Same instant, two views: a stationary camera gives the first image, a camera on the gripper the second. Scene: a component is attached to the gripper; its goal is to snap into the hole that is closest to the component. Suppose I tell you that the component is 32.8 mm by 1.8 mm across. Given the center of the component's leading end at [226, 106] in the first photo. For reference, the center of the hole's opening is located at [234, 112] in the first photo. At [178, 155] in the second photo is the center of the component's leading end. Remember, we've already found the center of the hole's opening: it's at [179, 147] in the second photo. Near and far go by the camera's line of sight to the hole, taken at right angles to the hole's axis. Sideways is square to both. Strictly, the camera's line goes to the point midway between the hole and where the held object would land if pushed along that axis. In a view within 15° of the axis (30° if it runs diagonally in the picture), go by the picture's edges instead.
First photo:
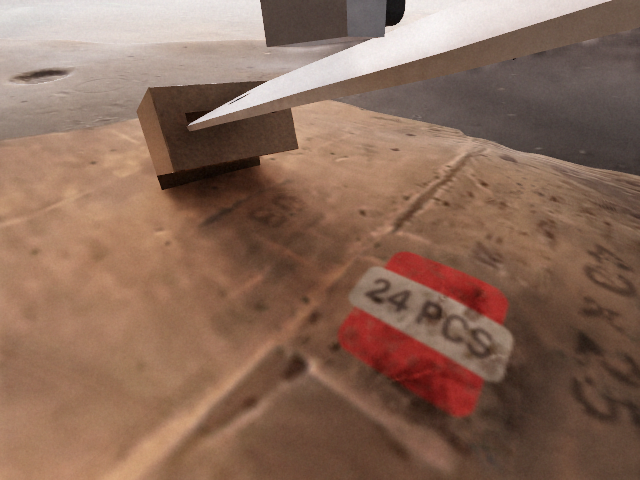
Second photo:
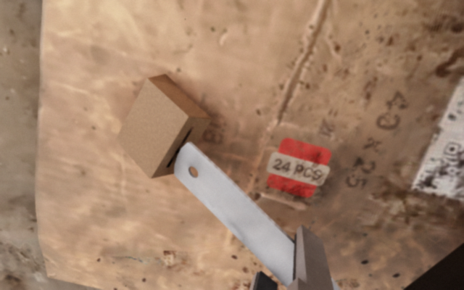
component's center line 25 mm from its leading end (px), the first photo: [254, 96]
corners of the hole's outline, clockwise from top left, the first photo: [184, 112], [274, 103], [276, 112], [187, 122]
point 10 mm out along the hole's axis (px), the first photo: [244, 107]
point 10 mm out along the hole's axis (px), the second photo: [189, 157]
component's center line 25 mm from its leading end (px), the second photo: [205, 182]
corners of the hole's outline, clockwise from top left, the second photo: [191, 126], [194, 126], [168, 167], [165, 167]
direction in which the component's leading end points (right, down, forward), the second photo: [-0.72, -0.65, 0.24]
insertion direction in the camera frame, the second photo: [-0.70, -0.63, 0.33]
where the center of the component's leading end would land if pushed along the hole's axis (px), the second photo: [175, 152]
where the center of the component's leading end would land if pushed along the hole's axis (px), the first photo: [223, 108]
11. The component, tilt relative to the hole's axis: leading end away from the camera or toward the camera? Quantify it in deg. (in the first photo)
4° away
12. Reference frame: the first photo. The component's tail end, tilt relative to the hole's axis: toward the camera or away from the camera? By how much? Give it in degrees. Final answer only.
4° toward
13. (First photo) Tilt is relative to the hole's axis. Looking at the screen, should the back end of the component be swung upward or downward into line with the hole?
upward
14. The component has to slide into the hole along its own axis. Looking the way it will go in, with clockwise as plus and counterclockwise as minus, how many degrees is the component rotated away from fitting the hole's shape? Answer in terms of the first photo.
-20°
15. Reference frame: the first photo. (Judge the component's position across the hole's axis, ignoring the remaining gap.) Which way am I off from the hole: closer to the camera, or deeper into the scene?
Closer to the camera.
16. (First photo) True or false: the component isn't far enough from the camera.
True
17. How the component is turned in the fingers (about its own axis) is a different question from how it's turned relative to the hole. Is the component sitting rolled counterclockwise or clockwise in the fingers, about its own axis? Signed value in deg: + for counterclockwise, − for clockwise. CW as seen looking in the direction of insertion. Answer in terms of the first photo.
20
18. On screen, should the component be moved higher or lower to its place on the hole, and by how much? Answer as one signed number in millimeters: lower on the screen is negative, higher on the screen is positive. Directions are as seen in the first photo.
-3 mm
